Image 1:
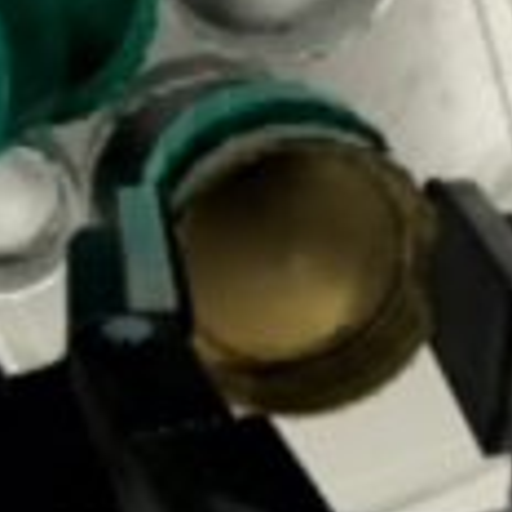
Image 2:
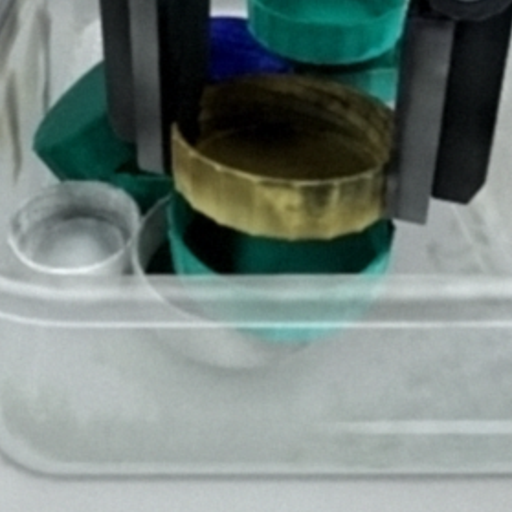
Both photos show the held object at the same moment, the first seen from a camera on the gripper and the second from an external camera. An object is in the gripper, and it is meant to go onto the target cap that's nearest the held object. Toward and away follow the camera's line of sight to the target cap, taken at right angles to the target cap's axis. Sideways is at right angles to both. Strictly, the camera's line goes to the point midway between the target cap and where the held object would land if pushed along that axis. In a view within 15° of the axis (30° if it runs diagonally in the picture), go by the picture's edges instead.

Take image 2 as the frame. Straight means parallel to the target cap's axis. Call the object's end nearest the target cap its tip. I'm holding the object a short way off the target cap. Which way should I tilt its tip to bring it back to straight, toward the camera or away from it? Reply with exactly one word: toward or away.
away
